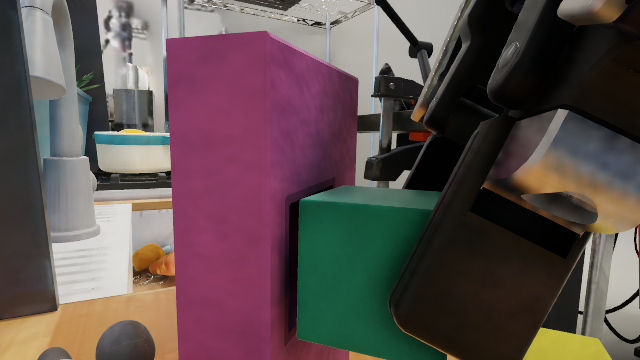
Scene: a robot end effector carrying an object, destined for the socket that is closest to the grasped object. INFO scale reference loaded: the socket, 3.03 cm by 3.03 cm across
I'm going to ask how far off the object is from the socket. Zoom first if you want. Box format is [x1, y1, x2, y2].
[190, 20, 530, 360]
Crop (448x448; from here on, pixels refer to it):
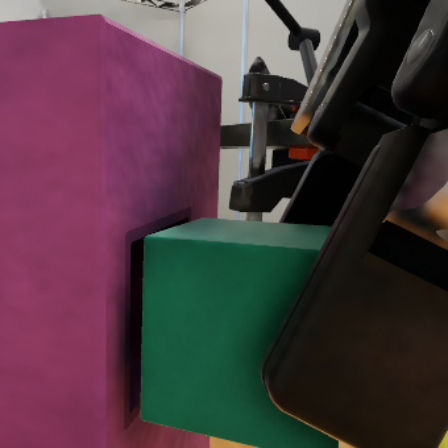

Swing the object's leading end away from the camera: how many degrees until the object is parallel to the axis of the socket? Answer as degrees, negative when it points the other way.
-0.9

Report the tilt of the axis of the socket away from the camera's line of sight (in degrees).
70.2 degrees

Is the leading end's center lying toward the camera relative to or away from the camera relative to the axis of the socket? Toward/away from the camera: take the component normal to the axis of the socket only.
Toward

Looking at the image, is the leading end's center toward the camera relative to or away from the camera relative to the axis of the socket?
Toward

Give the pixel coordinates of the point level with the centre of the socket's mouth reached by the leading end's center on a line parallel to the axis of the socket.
(149, 301)

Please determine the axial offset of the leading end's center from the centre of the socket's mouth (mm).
4.8 mm

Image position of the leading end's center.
(174, 305)

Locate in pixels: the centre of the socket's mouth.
(162, 303)

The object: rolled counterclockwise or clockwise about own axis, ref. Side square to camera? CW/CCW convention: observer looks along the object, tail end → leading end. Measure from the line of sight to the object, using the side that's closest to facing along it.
Counterclockwise

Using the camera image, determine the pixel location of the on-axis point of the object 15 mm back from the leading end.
(257, 316)

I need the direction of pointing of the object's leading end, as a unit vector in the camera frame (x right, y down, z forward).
[-0.93, -0.06, 0.35]

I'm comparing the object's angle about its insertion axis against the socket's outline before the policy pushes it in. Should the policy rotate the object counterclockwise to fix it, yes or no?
Yes.

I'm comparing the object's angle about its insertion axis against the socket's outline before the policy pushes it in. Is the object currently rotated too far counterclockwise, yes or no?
No.

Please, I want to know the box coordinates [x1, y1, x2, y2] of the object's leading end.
[138, 217, 200, 421]

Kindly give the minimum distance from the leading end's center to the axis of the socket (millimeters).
7.3 mm
